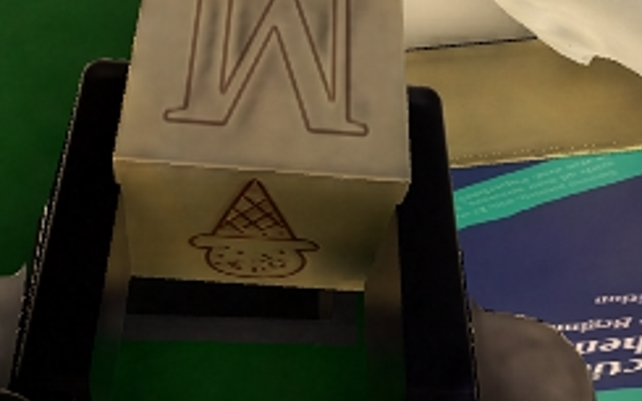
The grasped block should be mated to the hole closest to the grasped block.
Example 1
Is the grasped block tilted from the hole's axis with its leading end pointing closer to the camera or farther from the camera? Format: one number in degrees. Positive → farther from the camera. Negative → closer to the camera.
2

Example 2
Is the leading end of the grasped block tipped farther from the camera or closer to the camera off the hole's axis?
Farther

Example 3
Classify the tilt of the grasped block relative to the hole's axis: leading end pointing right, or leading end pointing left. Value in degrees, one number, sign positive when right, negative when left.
0

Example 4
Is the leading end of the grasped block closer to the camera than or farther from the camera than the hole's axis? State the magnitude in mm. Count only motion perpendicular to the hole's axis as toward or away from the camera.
Closer, 1.3 mm

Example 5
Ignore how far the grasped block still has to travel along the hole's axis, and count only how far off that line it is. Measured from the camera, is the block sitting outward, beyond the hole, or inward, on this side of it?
Inward

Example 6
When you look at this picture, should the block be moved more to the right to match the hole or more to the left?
left

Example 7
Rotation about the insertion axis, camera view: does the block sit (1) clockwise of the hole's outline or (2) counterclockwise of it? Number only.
1

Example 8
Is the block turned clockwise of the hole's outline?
Yes.
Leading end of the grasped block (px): [254, 172]
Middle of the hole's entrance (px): [223, 208]
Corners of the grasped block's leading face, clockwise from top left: [156, 68], [365, 85], [368, 293], [122, 277]
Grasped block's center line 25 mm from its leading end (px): [268, 69]
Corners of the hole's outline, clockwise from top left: [128, 111], [328, 120], [333, 320], [99, 313]
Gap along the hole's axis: 13.4 mm
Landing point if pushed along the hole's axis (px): [249, 219]
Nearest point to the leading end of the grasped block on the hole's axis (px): [227, 161]
